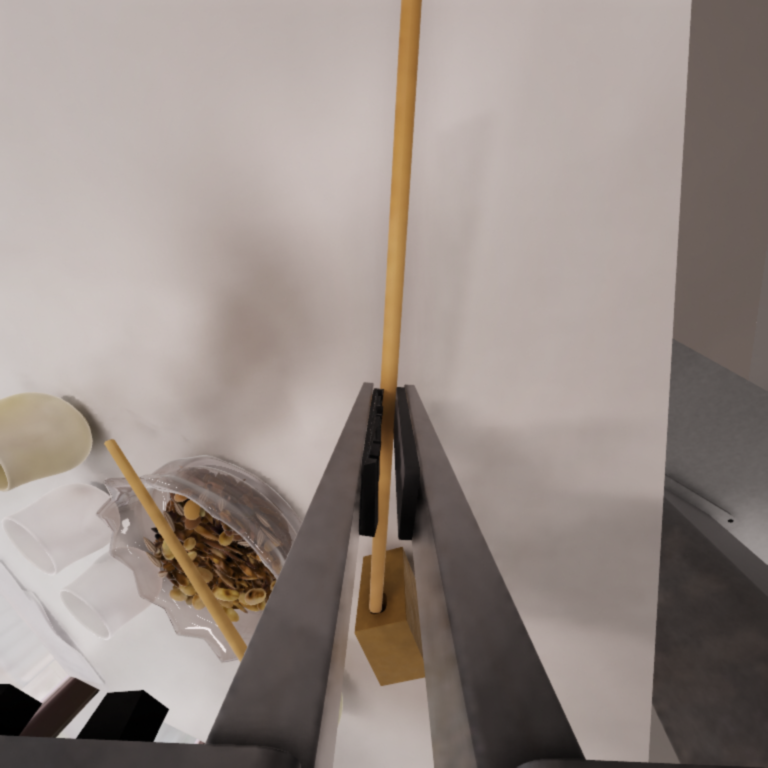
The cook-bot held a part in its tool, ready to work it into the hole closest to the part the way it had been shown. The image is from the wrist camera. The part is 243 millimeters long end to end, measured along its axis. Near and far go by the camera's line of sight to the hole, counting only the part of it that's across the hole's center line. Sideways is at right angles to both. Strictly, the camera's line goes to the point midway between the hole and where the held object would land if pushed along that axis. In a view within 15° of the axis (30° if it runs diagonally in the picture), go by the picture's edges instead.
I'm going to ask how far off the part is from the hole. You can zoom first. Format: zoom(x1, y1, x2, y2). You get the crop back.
zoom(320, 570, 420, 670)
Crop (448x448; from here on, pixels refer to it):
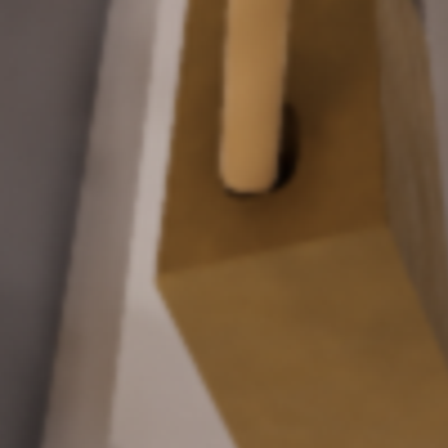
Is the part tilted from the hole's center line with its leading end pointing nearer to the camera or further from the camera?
further
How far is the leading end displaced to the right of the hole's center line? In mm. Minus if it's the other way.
-1.9
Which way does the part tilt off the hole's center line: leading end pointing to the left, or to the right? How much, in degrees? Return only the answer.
left, 16 deg
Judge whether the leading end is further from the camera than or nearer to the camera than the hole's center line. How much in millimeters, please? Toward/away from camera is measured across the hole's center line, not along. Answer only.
nearer, 2.1 mm
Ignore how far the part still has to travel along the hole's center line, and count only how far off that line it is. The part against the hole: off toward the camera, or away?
toward the camera
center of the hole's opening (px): (260, 148)
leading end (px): (248, 162)
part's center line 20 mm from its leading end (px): (255, 54)
